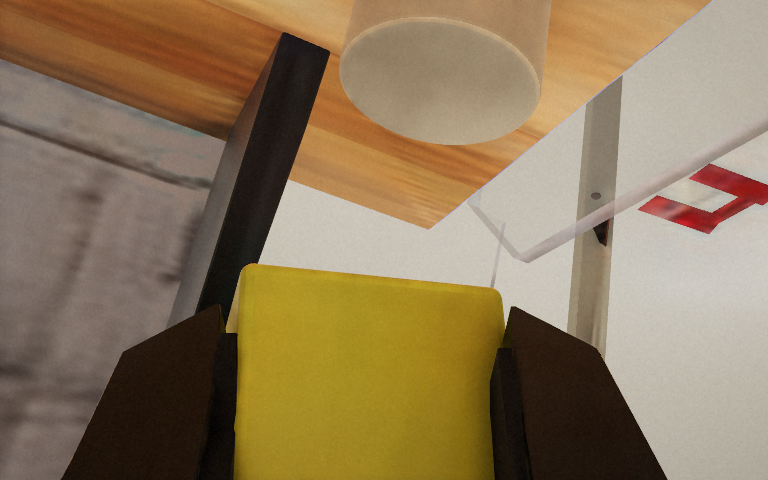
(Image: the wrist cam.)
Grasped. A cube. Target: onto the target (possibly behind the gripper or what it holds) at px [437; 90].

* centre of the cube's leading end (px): x=346, y=327
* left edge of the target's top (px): x=336, y=71
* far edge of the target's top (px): x=424, y=145
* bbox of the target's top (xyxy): [337, 20, 540, 146]
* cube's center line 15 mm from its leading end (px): x=348, y=448
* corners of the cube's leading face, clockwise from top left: x=242, y=256, x=504, y=283, x=423, y=379, x=214, y=364
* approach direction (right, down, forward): [0.17, -0.88, 0.44]
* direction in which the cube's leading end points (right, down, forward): [-0.03, -0.86, 0.51]
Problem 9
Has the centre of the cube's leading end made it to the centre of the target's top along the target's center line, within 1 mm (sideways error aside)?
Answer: no
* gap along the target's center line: 37.0 mm
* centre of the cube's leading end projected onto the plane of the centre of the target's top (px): x=397, y=84
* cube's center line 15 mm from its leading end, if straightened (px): x=321, y=449
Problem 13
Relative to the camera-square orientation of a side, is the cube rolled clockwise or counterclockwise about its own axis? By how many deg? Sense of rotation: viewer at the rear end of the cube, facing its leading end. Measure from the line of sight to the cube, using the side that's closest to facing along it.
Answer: clockwise, 13.5 degrees
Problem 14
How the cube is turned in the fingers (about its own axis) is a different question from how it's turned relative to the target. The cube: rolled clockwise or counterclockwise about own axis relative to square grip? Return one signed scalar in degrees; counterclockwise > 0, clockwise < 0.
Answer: -13.0
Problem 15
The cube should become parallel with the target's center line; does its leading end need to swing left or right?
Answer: right
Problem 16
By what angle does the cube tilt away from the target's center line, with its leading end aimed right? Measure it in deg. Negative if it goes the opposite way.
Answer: -11.4
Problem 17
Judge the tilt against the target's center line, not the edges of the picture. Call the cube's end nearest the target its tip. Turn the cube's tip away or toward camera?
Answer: toward
